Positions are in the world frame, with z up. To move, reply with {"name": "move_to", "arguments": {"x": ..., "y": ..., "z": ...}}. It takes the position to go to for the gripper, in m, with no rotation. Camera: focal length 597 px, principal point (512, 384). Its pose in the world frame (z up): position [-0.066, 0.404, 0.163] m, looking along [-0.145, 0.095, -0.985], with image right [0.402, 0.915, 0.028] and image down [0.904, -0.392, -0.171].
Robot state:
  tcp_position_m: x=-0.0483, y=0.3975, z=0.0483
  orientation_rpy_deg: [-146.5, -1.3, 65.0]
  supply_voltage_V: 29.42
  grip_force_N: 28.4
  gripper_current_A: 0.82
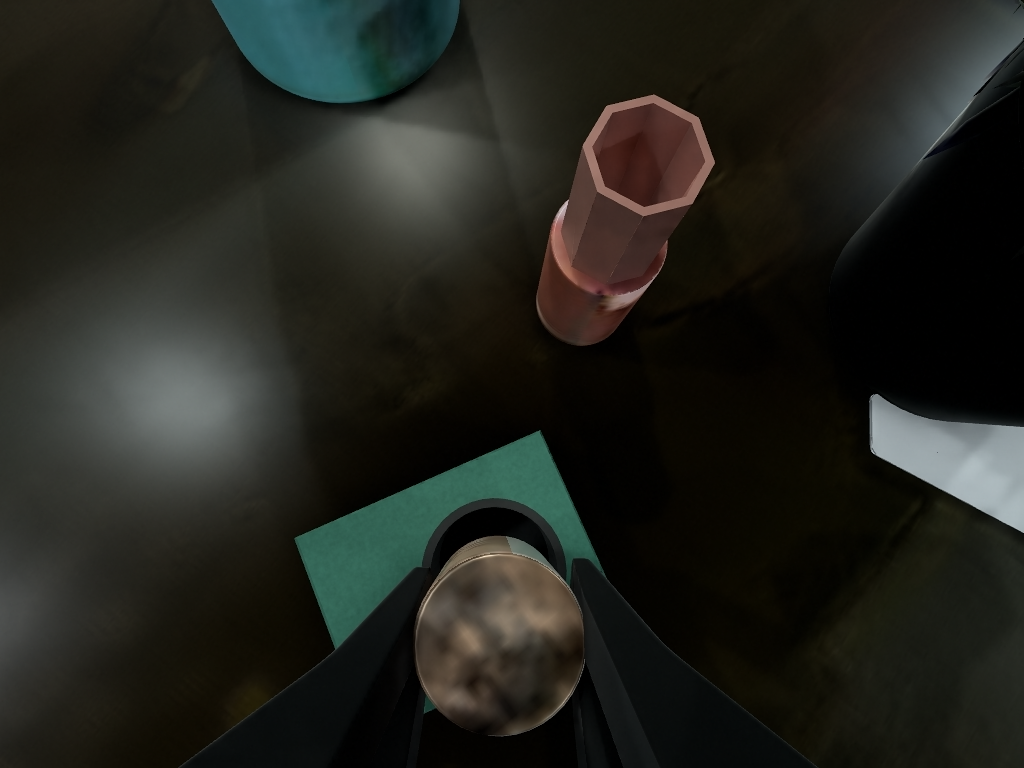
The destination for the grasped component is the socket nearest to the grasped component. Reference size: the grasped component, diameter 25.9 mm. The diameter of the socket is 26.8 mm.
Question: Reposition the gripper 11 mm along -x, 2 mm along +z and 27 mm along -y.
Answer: {"name": "move_to", "arguments": {"x": -0.0593, "y": 0.3705, "z": 0.0503}}
